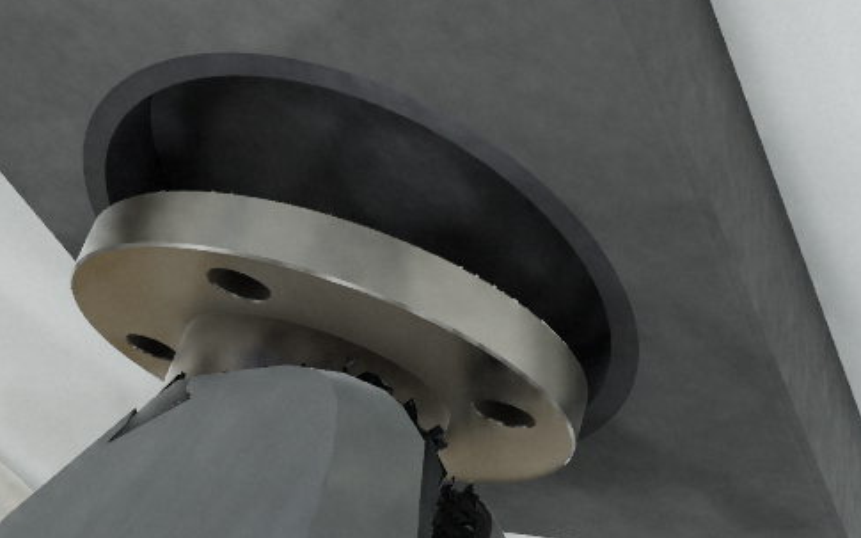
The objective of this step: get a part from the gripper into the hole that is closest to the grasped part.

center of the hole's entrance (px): (345, 281)
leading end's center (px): (334, 327)
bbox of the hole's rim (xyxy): [105, 76, 609, 442]
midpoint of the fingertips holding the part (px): (288, 431)
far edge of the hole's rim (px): (289, 390)
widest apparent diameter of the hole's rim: 548 px
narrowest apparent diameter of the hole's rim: 296 px
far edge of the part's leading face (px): (293, 392)
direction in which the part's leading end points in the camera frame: [0.31, -0.85, 0.44]
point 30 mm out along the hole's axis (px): (227, 505)
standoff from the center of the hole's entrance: 6.8 mm
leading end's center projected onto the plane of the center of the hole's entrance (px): (358, 281)
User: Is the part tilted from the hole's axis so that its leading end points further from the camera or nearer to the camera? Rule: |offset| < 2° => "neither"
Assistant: nearer
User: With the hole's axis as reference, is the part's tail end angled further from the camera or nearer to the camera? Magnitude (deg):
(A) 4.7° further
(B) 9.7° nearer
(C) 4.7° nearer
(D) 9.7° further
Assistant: D
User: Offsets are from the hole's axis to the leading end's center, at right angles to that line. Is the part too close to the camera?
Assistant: Yes.
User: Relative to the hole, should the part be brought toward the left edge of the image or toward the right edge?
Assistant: It should be brought toward the left edge.
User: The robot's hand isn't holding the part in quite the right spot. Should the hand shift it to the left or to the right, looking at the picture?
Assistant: It should shift it to the left.
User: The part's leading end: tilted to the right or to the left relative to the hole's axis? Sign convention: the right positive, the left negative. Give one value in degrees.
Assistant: -7.4
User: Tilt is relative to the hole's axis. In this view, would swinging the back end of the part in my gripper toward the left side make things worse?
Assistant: No
